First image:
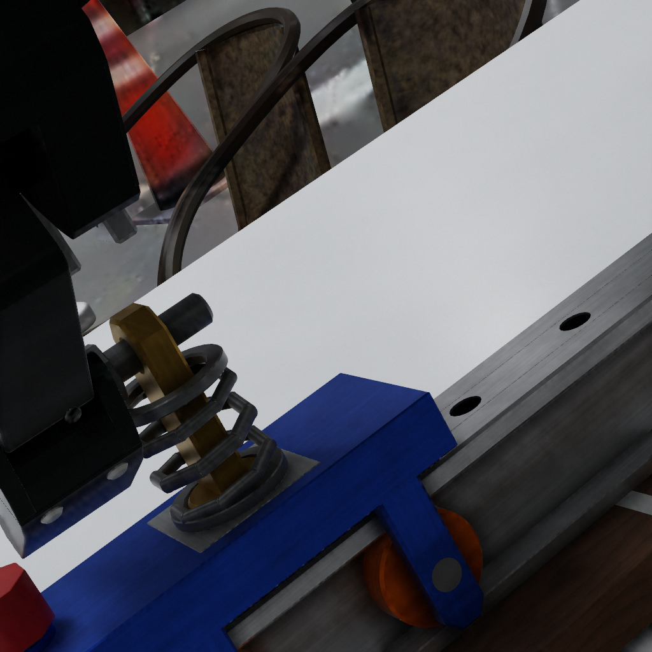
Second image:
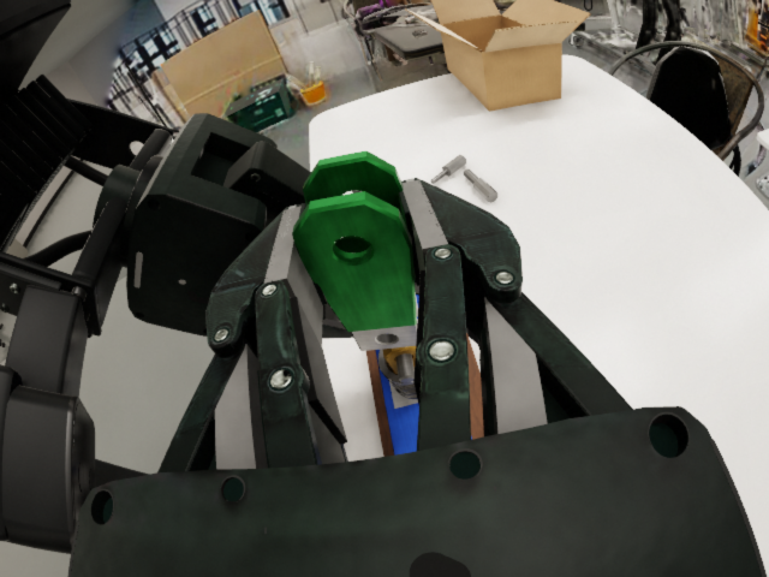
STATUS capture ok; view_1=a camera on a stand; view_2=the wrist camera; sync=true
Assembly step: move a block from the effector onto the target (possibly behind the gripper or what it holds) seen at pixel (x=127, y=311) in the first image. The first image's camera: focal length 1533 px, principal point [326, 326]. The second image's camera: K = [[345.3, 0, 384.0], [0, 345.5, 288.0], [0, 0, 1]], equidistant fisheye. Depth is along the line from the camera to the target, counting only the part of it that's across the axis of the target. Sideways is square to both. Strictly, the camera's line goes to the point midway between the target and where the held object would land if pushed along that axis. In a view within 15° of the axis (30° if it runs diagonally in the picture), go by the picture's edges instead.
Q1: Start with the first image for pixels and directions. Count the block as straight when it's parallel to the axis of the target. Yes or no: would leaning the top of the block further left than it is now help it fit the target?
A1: no
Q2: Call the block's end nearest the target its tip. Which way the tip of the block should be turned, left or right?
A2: It should be turned to the left.
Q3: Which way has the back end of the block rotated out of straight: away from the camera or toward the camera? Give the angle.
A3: Away from the camera, 5°
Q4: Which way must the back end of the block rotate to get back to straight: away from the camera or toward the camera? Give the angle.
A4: Toward the camera, 5°
